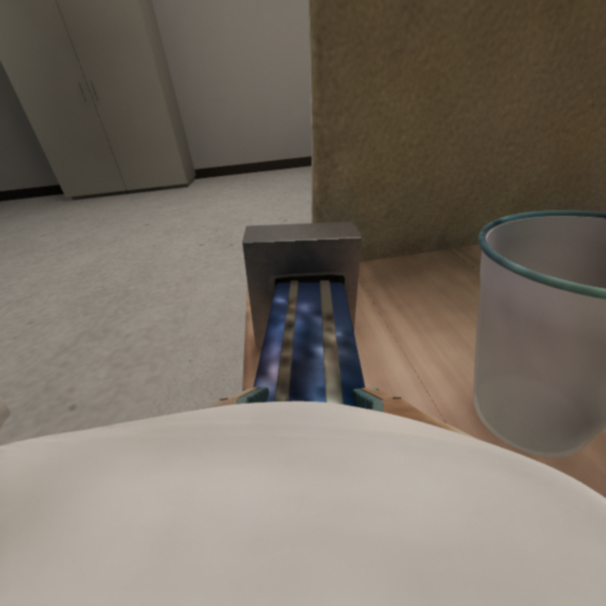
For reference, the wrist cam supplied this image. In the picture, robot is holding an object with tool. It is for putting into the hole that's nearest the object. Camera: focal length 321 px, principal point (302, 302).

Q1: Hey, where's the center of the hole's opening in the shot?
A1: (309, 294)
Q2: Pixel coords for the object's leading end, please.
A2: (310, 297)
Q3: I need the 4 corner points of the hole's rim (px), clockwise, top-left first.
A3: (273, 277), (345, 273), (343, 310), (276, 314)
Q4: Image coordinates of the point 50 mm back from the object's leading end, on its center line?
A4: (309, 330)
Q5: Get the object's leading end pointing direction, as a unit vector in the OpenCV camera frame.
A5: [0.02, -0.48, 0.88]
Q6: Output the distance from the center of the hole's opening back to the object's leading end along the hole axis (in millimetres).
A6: 5 mm
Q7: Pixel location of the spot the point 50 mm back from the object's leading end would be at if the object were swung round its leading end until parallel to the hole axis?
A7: (316, 333)
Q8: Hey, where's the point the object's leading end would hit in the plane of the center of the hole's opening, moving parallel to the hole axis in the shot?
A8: (309, 294)
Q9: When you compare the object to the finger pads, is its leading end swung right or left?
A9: Right
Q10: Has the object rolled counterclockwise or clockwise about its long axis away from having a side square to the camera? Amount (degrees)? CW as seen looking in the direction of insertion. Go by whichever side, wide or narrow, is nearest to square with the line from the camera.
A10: Counterclockwise, 1°
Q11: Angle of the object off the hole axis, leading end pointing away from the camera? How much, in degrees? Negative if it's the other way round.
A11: +4
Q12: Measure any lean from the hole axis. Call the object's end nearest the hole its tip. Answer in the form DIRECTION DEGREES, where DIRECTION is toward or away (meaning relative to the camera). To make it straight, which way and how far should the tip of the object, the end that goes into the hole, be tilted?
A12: toward 4
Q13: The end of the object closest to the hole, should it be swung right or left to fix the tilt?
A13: It should be swung left.
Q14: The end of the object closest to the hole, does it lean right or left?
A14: It leans right.
